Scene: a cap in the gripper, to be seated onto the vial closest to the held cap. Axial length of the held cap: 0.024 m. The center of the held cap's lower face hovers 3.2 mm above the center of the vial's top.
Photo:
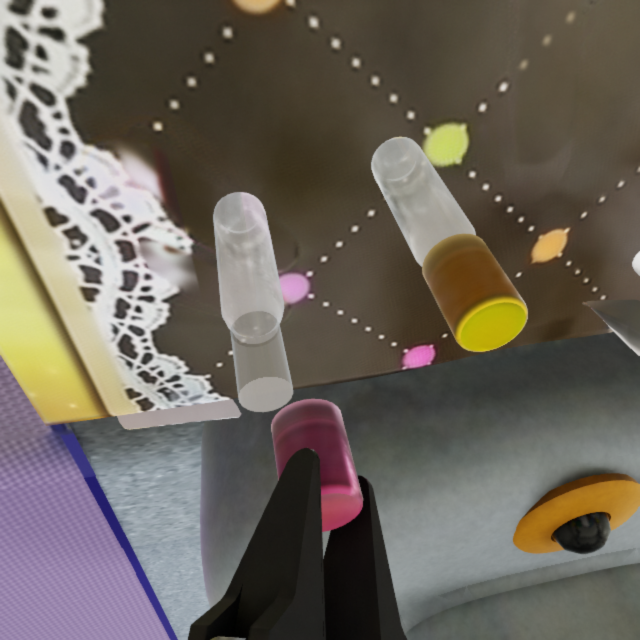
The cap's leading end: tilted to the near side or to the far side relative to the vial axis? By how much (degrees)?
far side, 2.2°
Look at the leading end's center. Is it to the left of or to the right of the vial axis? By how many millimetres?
right, 8.0 mm
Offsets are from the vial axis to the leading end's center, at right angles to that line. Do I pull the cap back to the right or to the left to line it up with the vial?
left
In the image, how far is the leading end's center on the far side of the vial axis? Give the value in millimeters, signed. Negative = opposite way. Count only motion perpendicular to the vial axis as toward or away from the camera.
9.1
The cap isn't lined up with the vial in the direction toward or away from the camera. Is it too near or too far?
Too far
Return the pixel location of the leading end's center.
(306, 422)
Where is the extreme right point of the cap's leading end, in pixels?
(341, 415)
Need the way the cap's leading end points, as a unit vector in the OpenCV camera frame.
[-0.18, -0.66, 0.73]
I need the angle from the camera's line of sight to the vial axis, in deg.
51.6°
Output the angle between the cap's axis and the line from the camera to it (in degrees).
52.9°
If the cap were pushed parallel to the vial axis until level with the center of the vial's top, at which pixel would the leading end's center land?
(304, 411)
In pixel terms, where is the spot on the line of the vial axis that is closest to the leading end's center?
(267, 406)
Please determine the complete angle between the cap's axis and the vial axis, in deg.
2.3°
